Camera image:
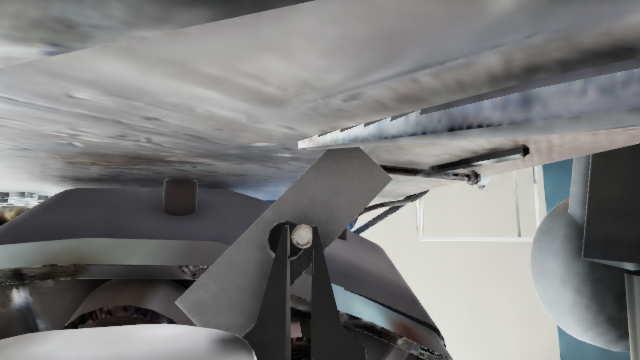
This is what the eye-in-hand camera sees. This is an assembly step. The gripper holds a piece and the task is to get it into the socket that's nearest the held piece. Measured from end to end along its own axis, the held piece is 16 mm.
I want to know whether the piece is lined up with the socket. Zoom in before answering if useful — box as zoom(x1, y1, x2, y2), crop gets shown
zoom(230, 170, 360, 300)
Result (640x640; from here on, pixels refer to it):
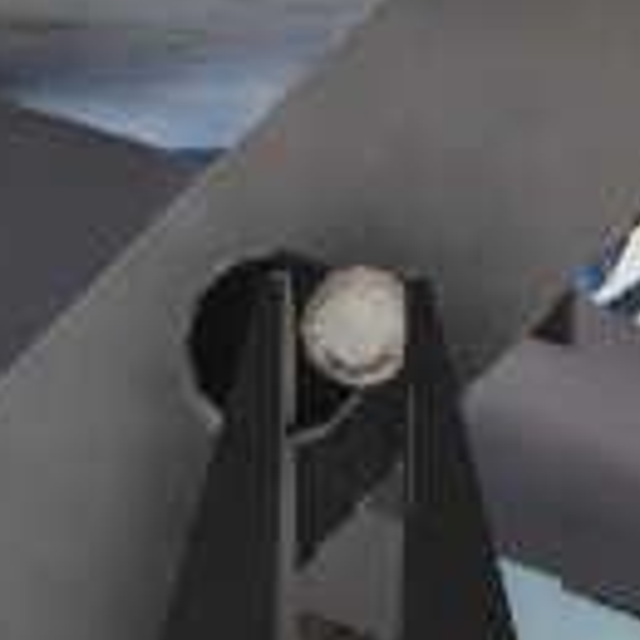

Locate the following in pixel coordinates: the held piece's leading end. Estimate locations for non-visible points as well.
(361, 325)

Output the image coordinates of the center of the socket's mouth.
(270, 349)

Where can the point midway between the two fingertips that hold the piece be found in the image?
(358, 255)

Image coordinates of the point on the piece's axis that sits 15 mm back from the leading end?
(356, 332)

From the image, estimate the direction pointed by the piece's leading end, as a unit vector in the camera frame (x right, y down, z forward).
[-0.03, 0.13, 0.99]

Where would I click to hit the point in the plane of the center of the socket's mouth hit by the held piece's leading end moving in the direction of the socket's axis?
(361, 324)

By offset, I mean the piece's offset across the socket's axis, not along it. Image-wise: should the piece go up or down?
Down

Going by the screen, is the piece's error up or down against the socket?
The error is up on the screen.

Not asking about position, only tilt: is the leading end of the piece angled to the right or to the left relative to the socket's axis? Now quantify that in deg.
0 degrees
